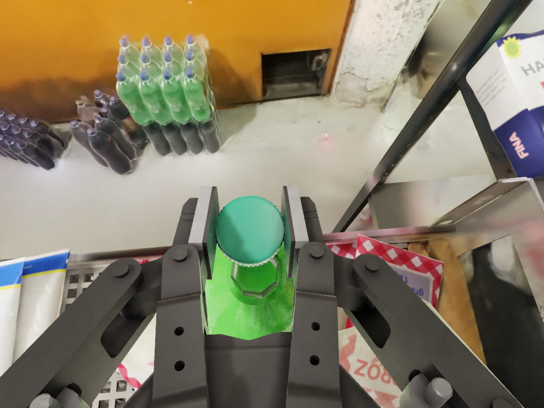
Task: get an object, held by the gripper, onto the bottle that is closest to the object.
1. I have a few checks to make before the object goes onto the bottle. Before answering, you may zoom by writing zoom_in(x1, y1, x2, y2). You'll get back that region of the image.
zoom_in(190, 160, 340, 310)
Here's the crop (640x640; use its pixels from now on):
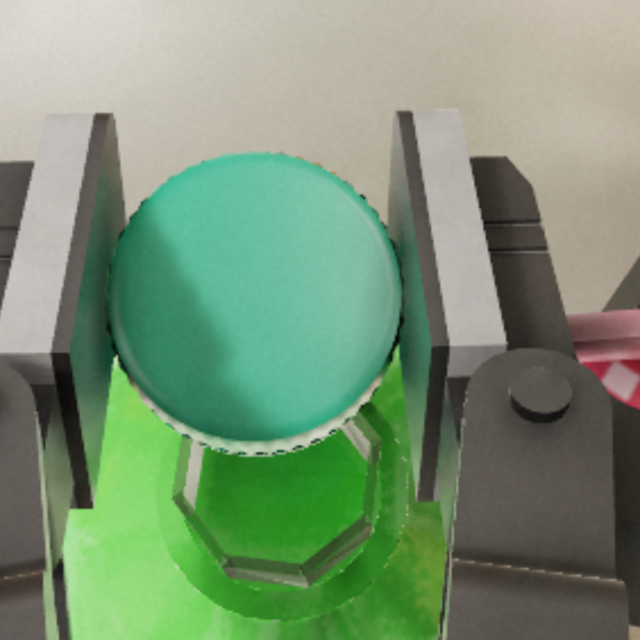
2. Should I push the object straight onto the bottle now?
No. Swing the object's top 2° to the left and 9° toward the top of the picture, pivoting on its bottom. Move the object 1.8 mm to the right and 14.2 mm toward the bottom of the picture. Then push it straight on.
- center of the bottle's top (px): (277, 468)
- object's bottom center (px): (257, 314)
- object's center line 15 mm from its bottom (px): (255, 294)
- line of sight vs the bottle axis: 11°
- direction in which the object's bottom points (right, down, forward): [-0.05, 0.23, 0.97]
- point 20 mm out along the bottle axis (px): (269, 434)
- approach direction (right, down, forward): [-0.01, 0.38, 0.93]
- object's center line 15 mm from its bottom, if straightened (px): (249, 272)
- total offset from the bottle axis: 14.3 mm
